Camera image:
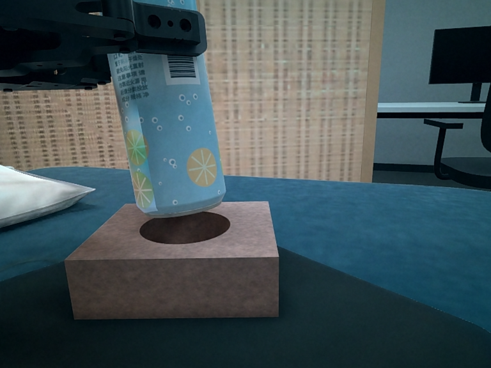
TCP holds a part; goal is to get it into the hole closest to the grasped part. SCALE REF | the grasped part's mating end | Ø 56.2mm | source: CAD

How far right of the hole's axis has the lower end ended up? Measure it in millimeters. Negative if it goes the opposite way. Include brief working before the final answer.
Lower end at (184, 208), hole at (185, 225)
Gap along the axis ≈ 11.7 mm
Pushed straight in, it lands at (185, 225)
Its miss has a component of 0.5 px left
Scale that way ≈ 1.58 px/mm
Offset = 0.5 / 1.58 = 0.3 mm
Answer: -0.3
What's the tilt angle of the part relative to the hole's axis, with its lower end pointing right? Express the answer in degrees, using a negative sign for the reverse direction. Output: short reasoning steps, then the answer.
Lower end at (184, 208)
50 mm back along its center line: (171, 129)
If it were straight, that would be at (178, 129)
The difference has a component of 7.6 px left
At about 1.68 px/mm, that's 7.6 / 1.68 = 4.5 mm
Its back end leans asin(4.5 / 50) = 5° that way, so its lower end points right
Answer: 5
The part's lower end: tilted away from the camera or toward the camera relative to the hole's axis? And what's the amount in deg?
8 deg toward
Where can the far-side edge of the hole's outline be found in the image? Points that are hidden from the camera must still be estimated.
(184, 211)
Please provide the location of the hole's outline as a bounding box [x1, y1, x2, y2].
[139, 211, 230, 244]
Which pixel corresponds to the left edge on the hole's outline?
(139, 229)
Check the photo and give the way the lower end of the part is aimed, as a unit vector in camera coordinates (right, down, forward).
[0.14, 0.98, 0.14]
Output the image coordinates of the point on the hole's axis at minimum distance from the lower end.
(184, 208)
